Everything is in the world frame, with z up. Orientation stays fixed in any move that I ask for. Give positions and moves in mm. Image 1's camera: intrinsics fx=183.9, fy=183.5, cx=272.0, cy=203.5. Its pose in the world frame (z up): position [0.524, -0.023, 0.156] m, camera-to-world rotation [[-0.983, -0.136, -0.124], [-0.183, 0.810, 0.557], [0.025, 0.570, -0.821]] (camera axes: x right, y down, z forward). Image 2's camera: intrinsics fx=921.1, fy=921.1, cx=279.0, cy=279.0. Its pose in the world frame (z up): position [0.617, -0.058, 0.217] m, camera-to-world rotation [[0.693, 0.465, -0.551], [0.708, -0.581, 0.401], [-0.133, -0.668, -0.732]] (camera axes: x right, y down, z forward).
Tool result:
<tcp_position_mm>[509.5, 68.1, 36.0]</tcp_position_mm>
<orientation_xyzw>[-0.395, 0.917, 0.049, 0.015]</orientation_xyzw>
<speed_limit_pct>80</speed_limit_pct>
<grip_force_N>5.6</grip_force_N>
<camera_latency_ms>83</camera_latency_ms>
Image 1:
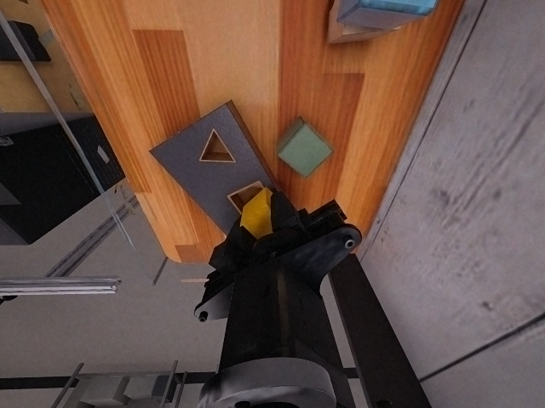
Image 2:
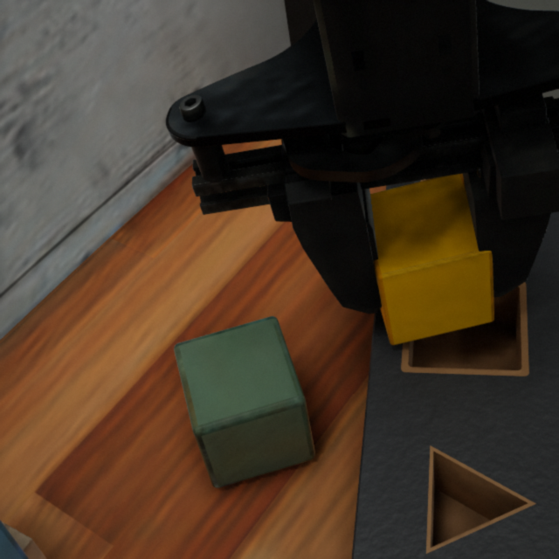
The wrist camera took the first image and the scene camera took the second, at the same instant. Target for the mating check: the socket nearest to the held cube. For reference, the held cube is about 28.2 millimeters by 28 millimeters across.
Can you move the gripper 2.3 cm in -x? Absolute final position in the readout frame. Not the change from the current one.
[486.5, 68.1, 36.0]
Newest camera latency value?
83 ms
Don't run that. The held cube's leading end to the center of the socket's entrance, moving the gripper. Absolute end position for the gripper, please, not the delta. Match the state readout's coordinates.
[521.3, 68.1, 32.0]
